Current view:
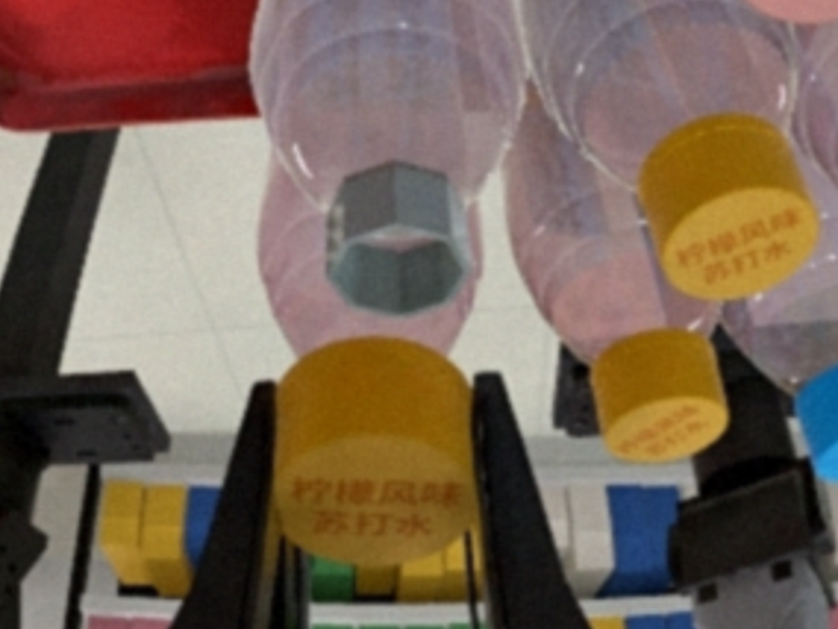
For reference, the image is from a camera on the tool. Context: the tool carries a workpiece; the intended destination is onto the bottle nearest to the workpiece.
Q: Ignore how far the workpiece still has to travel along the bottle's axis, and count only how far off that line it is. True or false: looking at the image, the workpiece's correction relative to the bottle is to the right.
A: True
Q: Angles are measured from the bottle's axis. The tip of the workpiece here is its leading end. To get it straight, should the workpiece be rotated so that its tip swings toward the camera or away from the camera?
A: Toward the camera
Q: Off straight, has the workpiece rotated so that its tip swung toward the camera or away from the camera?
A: Away from the camera
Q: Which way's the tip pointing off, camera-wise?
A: Away from the camera.
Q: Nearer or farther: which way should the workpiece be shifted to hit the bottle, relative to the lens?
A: Farther
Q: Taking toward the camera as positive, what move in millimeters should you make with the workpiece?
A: -2.4 mm
